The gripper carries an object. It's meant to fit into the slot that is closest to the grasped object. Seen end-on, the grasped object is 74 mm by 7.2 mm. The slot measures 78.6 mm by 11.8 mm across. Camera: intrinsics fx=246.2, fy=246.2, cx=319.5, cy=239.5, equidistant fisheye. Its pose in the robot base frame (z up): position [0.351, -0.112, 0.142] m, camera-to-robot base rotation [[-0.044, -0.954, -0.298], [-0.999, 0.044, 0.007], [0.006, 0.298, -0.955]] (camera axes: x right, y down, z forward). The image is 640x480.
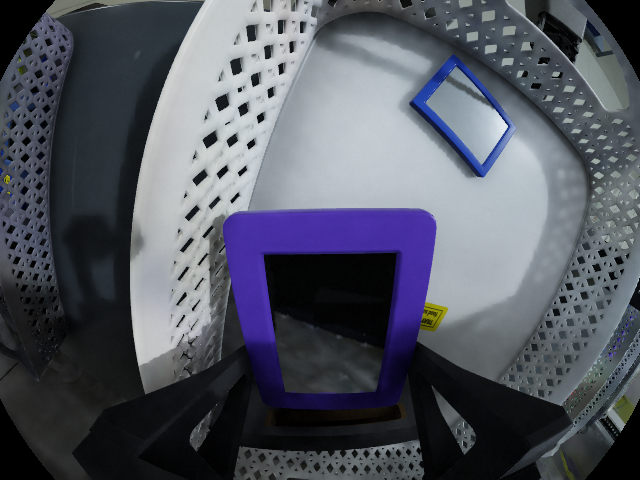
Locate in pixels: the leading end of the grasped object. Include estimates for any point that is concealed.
(330, 405)
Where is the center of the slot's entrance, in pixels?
(336, 418)
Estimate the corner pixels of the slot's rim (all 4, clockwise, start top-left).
(272, 410), (398, 403), (402, 418), (270, 425)
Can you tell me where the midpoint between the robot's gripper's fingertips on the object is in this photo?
(330, 356)
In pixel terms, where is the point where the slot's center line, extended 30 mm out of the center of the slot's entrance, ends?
(336, 389)
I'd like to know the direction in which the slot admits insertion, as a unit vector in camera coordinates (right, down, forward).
[0.04, 0.95, 0.30]
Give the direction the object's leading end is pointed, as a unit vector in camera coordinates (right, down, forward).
[0.03, 0.95, 0.32]
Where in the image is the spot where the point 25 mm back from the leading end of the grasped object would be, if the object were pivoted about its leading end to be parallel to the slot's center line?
(329, 377)
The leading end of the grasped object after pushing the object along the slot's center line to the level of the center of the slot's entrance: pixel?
(331, 420)
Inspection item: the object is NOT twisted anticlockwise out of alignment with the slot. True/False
True
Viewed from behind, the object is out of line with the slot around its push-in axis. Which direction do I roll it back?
Counterclockwise
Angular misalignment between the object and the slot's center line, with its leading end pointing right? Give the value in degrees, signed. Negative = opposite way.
-1
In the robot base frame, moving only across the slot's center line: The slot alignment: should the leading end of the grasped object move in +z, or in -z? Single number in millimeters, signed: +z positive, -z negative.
-1.6
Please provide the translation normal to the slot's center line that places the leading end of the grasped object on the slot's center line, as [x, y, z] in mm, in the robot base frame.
[0.0, -3.2, -1.6]
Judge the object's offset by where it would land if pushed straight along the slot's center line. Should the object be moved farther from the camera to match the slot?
Yes
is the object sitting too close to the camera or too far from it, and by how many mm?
too close to the camera, 1.7 mm
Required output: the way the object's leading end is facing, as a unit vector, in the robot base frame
[-1.00, 0.02, -0.02]
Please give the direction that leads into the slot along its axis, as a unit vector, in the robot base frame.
[-1.00, 0.00, 0.00]
